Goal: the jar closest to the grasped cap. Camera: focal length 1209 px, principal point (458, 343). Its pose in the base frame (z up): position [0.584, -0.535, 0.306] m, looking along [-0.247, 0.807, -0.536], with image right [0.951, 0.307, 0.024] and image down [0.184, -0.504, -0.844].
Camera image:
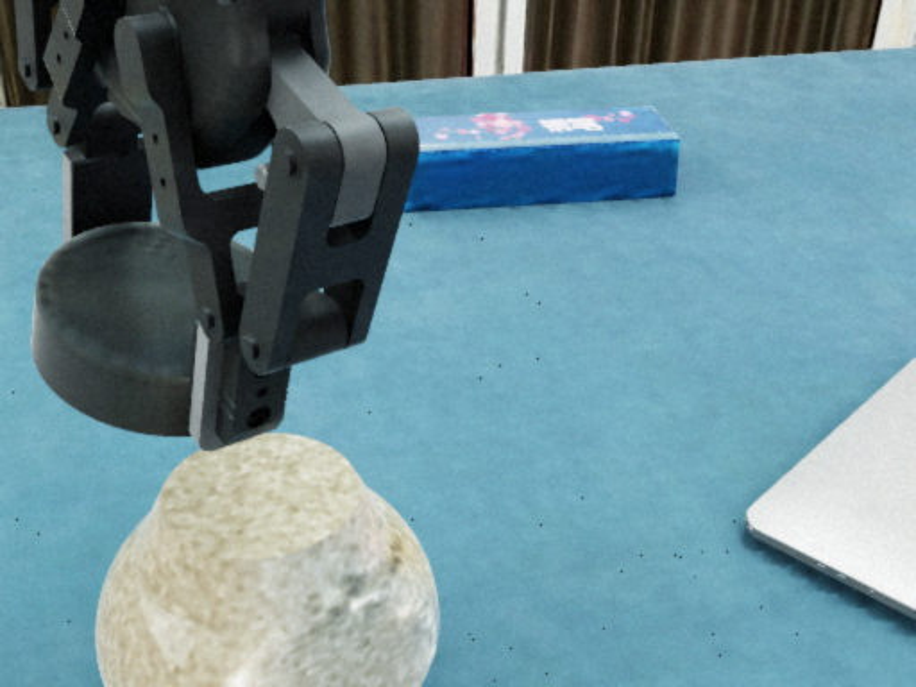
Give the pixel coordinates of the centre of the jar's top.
(260, 491)

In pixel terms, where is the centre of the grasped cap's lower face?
(163, 350)

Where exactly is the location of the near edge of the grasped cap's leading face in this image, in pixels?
(165, 437)

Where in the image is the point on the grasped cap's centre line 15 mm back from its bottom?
(170, 305)

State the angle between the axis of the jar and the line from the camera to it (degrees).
50.9 deg

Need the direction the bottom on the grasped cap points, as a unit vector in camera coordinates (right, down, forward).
[-0.26, 0.77, 0.58]

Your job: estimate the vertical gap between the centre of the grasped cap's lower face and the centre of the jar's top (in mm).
41 mm

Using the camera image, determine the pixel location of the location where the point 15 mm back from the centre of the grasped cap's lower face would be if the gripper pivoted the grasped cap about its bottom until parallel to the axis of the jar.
(157, 301)

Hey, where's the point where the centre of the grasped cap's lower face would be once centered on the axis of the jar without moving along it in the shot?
(250, 367)

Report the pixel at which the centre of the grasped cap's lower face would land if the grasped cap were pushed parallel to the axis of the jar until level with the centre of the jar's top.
(179, 474)

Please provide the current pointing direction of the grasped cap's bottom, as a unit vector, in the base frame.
[-0.25, 0.00, -0.97]

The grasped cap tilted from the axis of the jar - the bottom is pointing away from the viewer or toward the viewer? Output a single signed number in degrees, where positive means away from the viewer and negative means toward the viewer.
7.7

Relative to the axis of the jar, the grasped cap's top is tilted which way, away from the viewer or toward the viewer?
Toward

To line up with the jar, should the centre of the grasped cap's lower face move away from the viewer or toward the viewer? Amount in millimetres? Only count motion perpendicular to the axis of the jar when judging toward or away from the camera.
Toward, 12 mm

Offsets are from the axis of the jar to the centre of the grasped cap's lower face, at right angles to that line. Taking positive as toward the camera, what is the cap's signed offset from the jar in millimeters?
-12 mm

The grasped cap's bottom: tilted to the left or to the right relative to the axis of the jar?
Left

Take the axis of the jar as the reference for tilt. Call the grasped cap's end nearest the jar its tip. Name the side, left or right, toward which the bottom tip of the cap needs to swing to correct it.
right

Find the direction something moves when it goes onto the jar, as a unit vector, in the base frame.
[0.00, 0.00, -1.00]

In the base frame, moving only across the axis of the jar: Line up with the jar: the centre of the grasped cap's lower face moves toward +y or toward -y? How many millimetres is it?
+y, 1 mm
